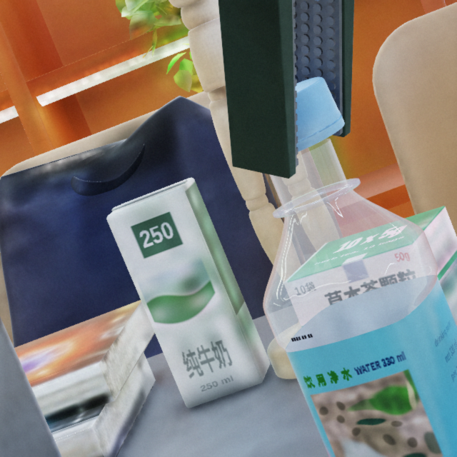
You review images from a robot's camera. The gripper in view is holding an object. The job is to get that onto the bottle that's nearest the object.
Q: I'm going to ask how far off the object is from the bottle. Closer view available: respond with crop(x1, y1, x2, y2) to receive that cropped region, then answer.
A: crop(230, 60, 430, 260)
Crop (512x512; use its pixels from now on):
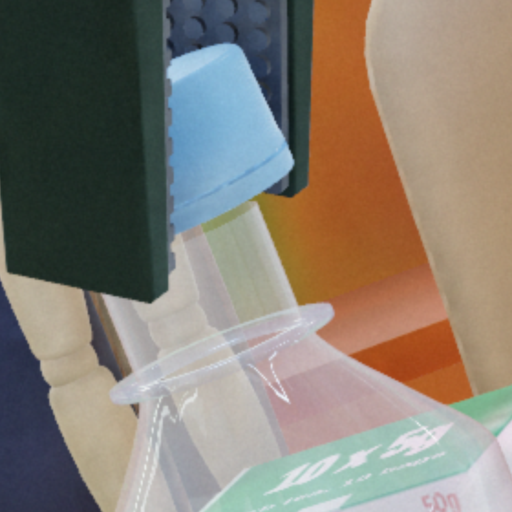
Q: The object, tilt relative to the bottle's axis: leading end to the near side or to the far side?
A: Far side
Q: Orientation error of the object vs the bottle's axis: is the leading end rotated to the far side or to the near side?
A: Far side
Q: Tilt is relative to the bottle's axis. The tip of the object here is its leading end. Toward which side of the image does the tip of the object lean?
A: Right
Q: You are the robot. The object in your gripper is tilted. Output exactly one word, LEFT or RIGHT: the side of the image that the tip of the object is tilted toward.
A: RIGHT
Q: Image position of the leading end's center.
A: [191, 209]
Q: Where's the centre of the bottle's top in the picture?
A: [219, 347]
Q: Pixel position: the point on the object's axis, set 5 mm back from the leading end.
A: [177, 177]
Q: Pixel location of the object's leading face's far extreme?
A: [185, 194]
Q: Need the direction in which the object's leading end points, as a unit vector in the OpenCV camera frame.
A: [0.42, 0.89, 0.18]
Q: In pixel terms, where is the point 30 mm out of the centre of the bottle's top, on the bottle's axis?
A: [139, 150]
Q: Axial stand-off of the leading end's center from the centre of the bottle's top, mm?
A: 19.5 mm
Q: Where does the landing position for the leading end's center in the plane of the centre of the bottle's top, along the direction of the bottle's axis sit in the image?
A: [243, 338]
